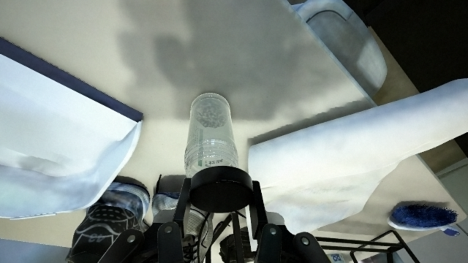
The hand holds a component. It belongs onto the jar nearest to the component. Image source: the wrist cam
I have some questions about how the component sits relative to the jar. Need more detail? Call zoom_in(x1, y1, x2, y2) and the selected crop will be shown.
zoom_in(170, 120, 300, 250)
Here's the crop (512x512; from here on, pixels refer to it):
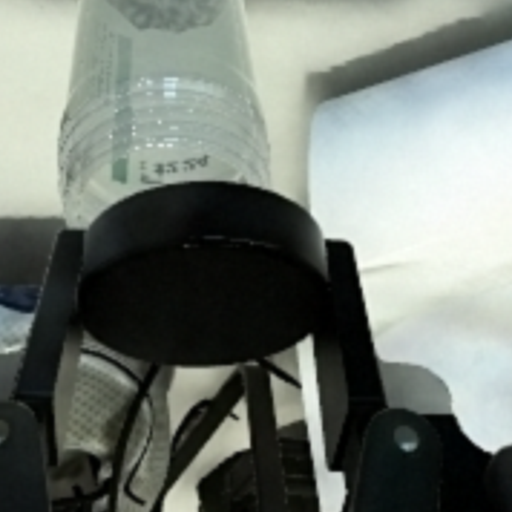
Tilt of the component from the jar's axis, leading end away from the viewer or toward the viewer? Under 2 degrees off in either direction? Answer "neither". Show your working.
If it were straight, the component would be seen about 54° from end-on
It's seen about 58° from end-on
Its rear end leans 58 - 54 = 4° away from the viewer, so its leading end points toward the viewer
So: toward
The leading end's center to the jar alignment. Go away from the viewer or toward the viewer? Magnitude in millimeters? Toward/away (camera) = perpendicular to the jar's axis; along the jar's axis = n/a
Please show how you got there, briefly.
Leading end at (204, 253), jar at (166, 212)
Gap along the axis ≈ 8.5 mm
Pushed straight on, it lands at (201, 220)
Its miss has a component of 10.8 px away from the viewer
Scale that way ≈ 2.99 px/mm
Offset = 10.8 / 2.99 = 3.6 mm
So: toward, 3.6 mm
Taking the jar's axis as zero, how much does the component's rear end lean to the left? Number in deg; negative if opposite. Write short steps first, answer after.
Leading end at (204, 253)
10 mm back along its center line: (204, 298)
If it were straight, that would be at (207, 296)
The difference has a component of 2.9 px to the left
At about 5.11 px/mm, that's 2.9 / 5.11 = 0.6 mm
Its rear end leans asin(0.6 / 10) = 3° that way, so its leading end points to the right
So: 3
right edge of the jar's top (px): (268, 205)
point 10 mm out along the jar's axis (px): (167, 251)
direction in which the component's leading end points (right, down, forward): [-0.05, -0.68, 0.73]
